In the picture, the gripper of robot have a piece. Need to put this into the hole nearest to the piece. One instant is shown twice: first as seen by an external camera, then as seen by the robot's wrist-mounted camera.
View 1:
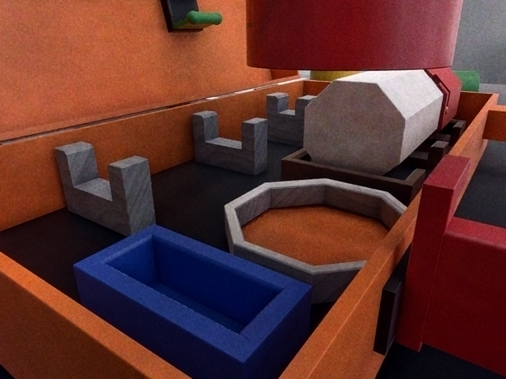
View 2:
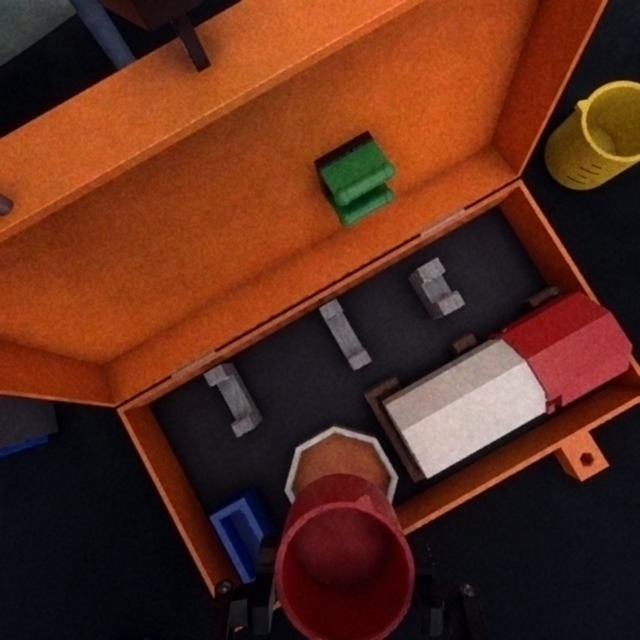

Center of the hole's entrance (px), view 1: (321, 213)
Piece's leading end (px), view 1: (343, 65)
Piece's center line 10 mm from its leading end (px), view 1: (346, 27)
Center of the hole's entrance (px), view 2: (341, 484)
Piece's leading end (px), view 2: (341, 530)
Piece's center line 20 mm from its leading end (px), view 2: (342, 549)
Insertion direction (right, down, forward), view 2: [0.04, 0.07, 1.00]
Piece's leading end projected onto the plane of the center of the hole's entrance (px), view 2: (340, 494)
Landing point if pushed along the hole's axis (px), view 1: (330, 221)
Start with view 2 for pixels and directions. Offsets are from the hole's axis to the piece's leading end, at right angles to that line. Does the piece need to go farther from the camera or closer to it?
Closer to the camera, by 6 mm.
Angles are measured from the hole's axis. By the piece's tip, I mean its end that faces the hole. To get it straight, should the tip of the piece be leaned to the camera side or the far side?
Lean it 2° to the camera side.
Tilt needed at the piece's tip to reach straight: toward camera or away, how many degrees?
Toward, 2°
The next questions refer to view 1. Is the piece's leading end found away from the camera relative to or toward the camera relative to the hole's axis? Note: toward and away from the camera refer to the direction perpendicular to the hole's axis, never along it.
Toward
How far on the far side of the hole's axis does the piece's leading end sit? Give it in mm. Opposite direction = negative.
-5
